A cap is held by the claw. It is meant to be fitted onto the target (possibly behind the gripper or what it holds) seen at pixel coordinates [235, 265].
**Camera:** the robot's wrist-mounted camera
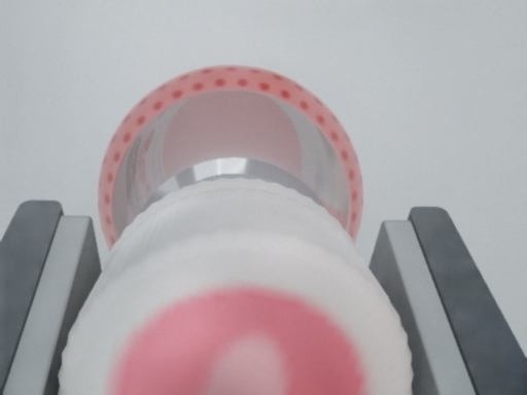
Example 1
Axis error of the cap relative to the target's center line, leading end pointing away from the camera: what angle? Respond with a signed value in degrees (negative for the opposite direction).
-5
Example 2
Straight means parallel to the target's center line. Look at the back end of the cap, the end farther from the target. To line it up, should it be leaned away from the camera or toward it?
Toward it
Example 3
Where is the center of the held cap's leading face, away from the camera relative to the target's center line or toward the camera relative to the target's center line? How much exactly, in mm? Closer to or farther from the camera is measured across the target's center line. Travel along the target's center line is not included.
away, 0.2 mm
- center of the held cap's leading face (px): (235, 306)
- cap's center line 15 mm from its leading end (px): (240, 384)
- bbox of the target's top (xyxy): [125, 157, 342, 366]
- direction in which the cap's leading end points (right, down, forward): [-0.08, -0.26, 0.96]
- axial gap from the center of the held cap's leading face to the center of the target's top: 15.5 mm
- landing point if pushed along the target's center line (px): (233, 266)
